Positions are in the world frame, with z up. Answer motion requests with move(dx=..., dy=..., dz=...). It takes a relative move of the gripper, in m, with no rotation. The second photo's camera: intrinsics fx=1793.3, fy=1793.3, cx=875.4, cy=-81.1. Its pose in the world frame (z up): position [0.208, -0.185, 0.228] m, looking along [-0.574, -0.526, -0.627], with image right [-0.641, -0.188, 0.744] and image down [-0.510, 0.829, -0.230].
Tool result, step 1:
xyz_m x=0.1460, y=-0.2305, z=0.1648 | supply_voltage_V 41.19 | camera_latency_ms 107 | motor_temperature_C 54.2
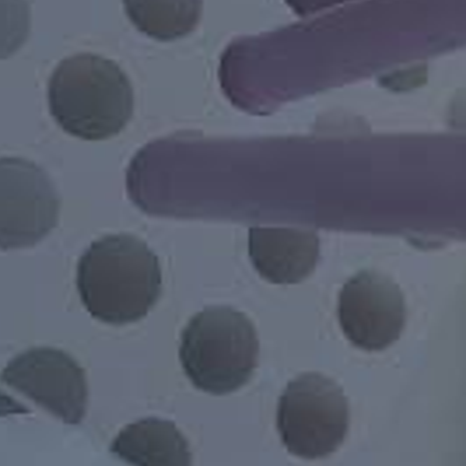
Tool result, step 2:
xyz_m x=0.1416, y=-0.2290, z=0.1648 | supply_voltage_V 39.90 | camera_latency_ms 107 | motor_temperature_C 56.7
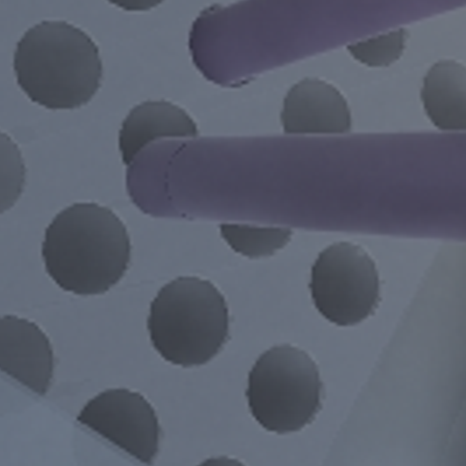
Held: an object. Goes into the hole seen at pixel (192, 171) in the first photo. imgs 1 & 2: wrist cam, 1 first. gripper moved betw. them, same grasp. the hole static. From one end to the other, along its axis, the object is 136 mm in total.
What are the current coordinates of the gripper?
x=0.1416, y=-0.2290, z=0.1648
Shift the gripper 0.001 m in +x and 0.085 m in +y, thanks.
move(dx=0.0010, dy=0.0850, dz=0.0000)
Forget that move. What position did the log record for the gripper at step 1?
x=0.1460, y=-0.2305, z=0.1648
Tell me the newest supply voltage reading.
39.90 V
